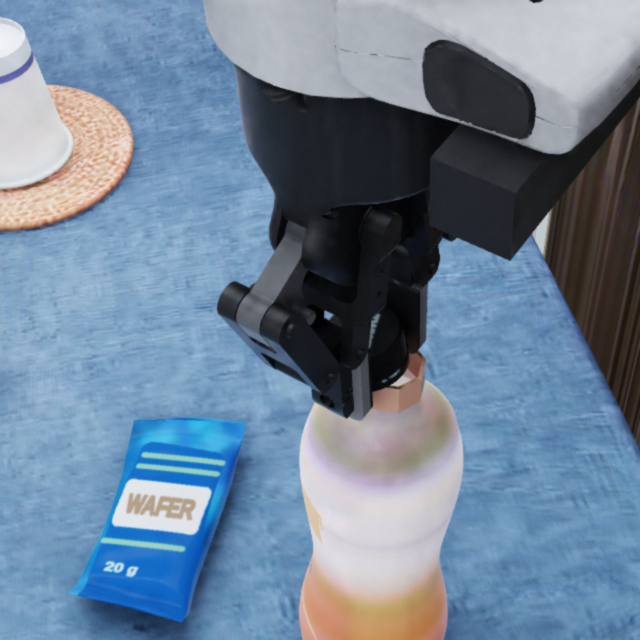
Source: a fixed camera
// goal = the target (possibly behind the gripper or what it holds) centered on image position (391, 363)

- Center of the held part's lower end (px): [367, 361]
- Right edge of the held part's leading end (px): [410, 357]
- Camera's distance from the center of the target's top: 52.3 cm
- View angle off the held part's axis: 45°
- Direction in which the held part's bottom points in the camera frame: [0.19, 0.71, 0.68]
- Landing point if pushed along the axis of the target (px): [367, 367]
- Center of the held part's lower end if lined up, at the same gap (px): [391, 357]
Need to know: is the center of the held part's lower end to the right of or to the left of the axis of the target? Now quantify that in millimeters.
Left, 9.2 mm
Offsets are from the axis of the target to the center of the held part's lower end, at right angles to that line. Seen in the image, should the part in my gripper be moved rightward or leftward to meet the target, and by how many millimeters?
Rightward, 9.2 mm
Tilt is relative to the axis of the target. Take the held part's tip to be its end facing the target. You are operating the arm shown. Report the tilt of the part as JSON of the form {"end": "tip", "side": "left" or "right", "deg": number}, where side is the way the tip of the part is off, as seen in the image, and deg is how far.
{"end": "tip", "side": "right", "deg": 10}
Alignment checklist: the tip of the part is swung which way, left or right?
right
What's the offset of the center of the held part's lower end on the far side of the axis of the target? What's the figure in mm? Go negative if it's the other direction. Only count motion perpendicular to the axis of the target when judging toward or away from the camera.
-2.6
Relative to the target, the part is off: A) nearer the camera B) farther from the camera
A
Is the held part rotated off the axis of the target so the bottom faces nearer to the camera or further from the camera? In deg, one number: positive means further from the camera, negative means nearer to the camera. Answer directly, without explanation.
-1
